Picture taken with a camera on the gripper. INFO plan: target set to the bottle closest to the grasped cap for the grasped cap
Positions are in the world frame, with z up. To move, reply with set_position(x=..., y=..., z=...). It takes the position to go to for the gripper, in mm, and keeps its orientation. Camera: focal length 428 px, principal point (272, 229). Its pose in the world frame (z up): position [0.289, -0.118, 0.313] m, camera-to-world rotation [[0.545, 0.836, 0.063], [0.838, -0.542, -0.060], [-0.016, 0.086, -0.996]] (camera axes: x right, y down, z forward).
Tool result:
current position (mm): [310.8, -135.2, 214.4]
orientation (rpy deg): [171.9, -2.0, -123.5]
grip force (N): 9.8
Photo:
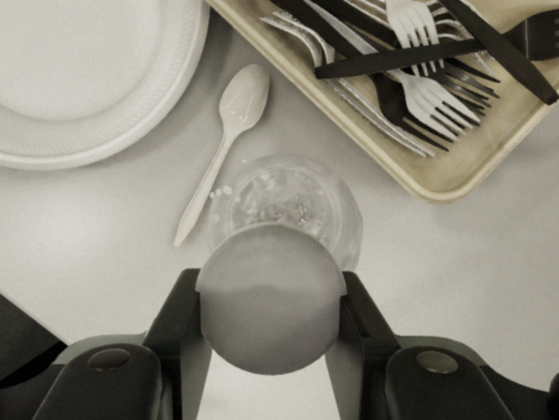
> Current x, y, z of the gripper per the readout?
[310.8, -135.2, 214.4]
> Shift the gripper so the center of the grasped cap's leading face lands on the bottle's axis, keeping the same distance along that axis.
set_position(x=308.2, y=-129.0, z=214.4)
